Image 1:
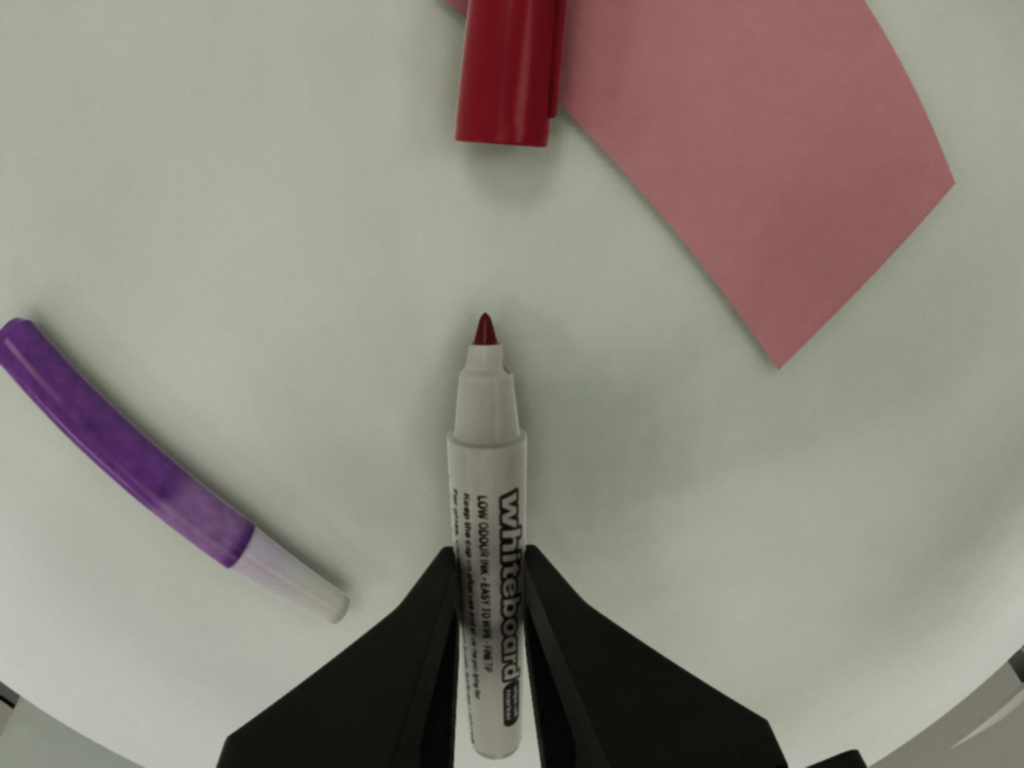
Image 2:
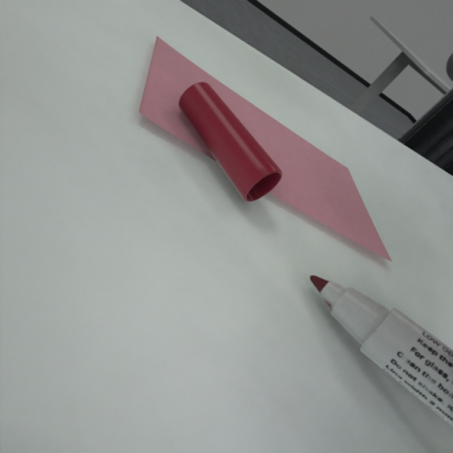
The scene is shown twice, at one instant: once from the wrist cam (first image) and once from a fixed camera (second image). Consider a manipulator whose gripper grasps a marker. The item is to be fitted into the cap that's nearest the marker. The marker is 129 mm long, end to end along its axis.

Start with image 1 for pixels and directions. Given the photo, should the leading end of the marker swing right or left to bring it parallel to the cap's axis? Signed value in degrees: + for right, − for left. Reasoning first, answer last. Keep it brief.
Leading end at (485,311)
50 mm back along its center line: (488,539)
If it were straight, that would be at (473,506)
The difference has a component of 16.1 px right
At about 4.27 px/mm, that's 16.1 / 4.27 = 3.8 mm
Its rear end leans asin(3.8 / 50) = 4° that way, so its leading end points left
Final answer: 4
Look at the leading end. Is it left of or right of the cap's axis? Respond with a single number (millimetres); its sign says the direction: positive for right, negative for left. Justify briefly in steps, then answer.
Leading end at (485,311), cap at (501,144)
Gap along the axis ≈ 32.2 mm
Pushed straight in, it lands at (498,144)
Its miss has a component of 3.1 px left
Scale that way ≈ 5.86 px/mm
Offset = 3.1 / 5.86 = 0.5 mm
Final answer: -0.5
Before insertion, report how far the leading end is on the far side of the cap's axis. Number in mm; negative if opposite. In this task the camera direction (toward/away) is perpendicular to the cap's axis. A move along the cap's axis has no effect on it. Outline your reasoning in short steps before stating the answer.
Image 1: leading end at (485,311), cap at (501,144)
Image 2: leading end at (309,275), cap at (263,186)
Let g be the gap along the axis, d the offset away from image 1's camera, and s the offset to the right in image 1
s ≈ -0.5 mm
In image 1 it looks 32.2 mm out along the axis: 1.0 g = 32.2
In image 2 it looks -5.6 mm across the axis (right is positive): -0.89 d + 0.45 s = -5.6
Solving: g = 32.2 mm, d = 6.0 mm
Final answer: 6.0
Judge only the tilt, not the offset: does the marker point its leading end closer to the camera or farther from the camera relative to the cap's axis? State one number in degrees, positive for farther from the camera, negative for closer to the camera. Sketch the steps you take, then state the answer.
Leading end at (485,311)
50 mm back along its center line: (488,539)
If it were straight, that would be at (473,506)
The difference has a component of 37.6 px closer to the camera
At about 2.93 px/mm, that's 37.6 / 2.93 = 12.8 mm
Its rear end leans asin(12.8 / 50) = 15° that way, so its leading end points farther from the camera
Final answer: 15
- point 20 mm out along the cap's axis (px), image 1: (492,258)
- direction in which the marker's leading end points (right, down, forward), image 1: [0.00, -0.97, -0.22]
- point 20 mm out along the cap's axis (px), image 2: (299,233)
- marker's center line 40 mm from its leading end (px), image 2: (422,363)
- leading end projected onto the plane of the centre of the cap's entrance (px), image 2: (252,198)
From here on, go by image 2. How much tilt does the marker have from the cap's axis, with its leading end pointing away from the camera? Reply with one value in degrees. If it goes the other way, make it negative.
3
